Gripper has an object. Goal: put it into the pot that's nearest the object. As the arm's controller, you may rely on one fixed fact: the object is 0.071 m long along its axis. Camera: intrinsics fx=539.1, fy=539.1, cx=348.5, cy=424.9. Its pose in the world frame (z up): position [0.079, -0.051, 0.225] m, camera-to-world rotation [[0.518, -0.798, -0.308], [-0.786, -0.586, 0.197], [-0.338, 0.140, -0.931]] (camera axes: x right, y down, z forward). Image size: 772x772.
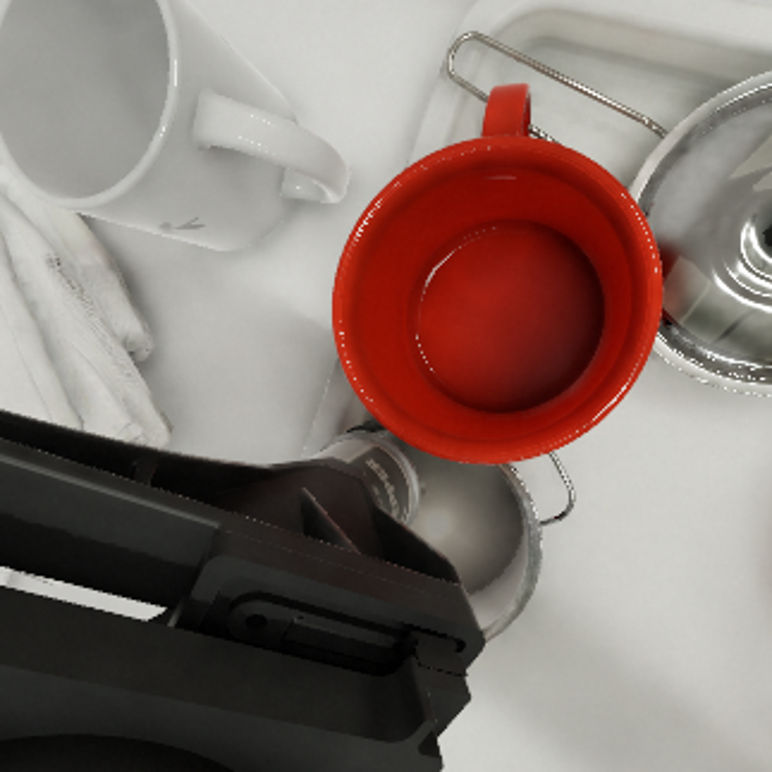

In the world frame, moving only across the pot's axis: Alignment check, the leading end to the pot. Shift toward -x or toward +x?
-x
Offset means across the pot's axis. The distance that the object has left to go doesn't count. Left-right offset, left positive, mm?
17.0 mm
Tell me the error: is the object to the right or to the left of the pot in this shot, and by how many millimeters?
To the left, 17.0 millimeters
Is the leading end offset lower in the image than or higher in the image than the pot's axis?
higher
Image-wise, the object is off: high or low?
High
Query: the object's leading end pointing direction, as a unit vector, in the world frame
[0.08, -0.05, -1.00]
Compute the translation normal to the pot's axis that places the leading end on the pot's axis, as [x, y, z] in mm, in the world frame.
[-7.4, -25.3, 0.0]
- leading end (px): [365, 488]
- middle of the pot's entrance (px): [409, 538]
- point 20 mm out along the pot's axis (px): [396, 557]
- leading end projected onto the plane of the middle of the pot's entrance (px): [368, 485]
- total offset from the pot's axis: 26.4 mm
